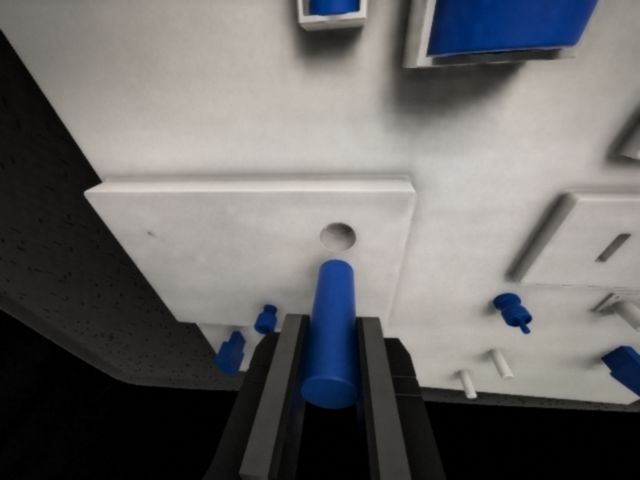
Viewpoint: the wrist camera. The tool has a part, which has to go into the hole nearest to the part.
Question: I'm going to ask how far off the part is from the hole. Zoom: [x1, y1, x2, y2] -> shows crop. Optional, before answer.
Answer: [190, 160, 480, 450]
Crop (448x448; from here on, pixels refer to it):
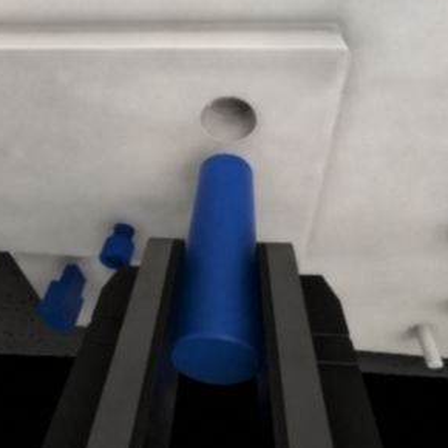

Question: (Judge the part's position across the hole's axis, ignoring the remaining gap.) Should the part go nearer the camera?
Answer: Yes

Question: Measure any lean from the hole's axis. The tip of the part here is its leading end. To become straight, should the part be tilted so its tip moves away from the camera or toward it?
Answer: It should be tilted so its tip moves toward the camera.

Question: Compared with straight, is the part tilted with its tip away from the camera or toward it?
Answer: It's tilted with its tip away from the camera.

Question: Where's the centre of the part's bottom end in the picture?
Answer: [225, 174]

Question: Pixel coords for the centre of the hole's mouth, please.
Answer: [227, 120]

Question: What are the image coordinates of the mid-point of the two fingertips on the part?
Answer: [218, 299]

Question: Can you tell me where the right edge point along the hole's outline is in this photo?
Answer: [256, 122]

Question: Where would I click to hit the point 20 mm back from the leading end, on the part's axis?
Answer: [222, 228]

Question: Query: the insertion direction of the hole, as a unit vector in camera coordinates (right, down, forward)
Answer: [0.10, -0.61, 0.79]

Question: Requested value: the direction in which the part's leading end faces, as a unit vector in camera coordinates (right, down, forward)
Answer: [0.10, -0.51, 0.86]

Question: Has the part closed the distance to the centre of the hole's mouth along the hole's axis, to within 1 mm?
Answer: no

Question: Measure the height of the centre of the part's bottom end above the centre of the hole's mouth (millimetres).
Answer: 14.3

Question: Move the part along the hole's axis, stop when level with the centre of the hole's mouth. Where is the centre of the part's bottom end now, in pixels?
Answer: [227, 142]
